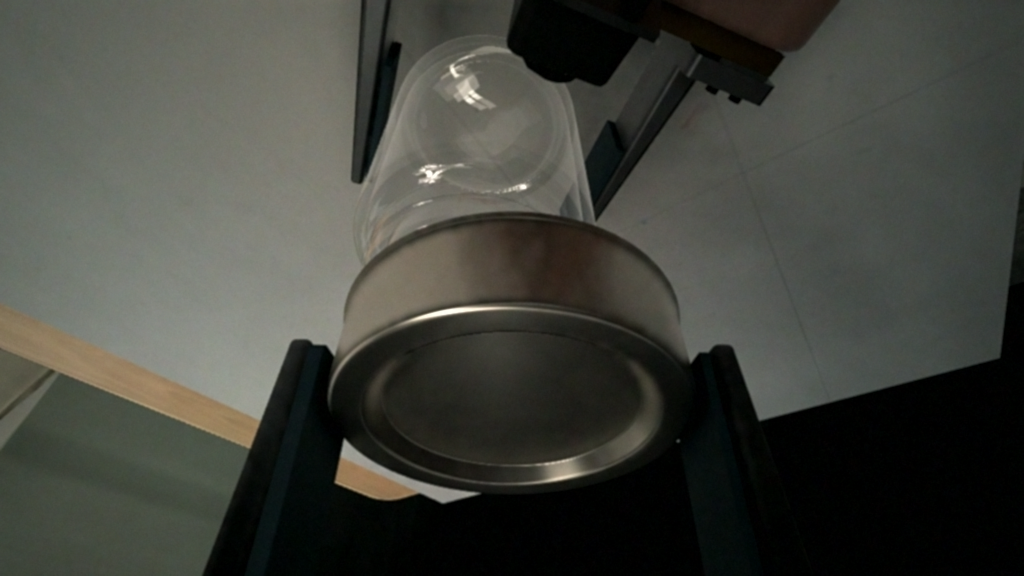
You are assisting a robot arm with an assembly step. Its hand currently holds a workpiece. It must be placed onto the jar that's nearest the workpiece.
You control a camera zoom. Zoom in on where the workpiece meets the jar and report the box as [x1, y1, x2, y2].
[350, 0, 910, 560]
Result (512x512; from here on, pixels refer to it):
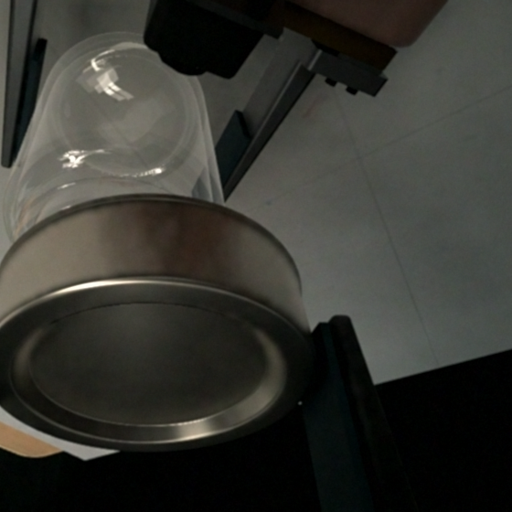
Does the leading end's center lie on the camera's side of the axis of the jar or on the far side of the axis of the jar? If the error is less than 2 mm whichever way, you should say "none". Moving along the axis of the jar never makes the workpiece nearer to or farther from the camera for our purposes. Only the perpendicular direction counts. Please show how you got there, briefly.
Leading end at (147,313), jar at (111,280)
Gap along the axis ≈ 21.5 mm
Pushed straight on, it lands at (147,252)
Its miss has a component of 29.9 px towards the camera
Scale that way ≈ 2.33 px/mm
Offset = 29.9 / 2.33 = 12.8 mm
=> Camera's side
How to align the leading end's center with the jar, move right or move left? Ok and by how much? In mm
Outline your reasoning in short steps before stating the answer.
Leading end at (147,313), jar at (111,280)
Gap along the axis ≈ 21.5 mm
Pushed straight on, it lands at (147,252)
Its miss has a component of 35.5 px right
Scale that way ≈ 3.41 px/mm
Offset = 35.5 / 3.41 = 10.4 mm
=> 10.4 mm left
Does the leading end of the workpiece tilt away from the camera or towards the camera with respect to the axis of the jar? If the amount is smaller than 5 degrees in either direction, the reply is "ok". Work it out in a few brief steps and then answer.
Leading end at (147,313)
20 mm back along its center line: (147,387)
If it were straight, that would be at (147,387)
The difference has a component of 0.9 px towards the camera
At about 2.24 px/mm, that's 0.9 / 2.24 = 0.4 mm
Its rear end leans asin(0.4 / 20) = 1° that way, so its leading end points away from the camera
=> ok
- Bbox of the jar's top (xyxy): [8, 201, 211, 336]
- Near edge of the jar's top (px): (111,200)
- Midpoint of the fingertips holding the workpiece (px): (147,336)
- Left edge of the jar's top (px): (9,276)
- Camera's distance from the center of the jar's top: 13.0 cm
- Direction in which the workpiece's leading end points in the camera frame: [0.00, -0.71, 0.70]
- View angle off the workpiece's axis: 52 degrees
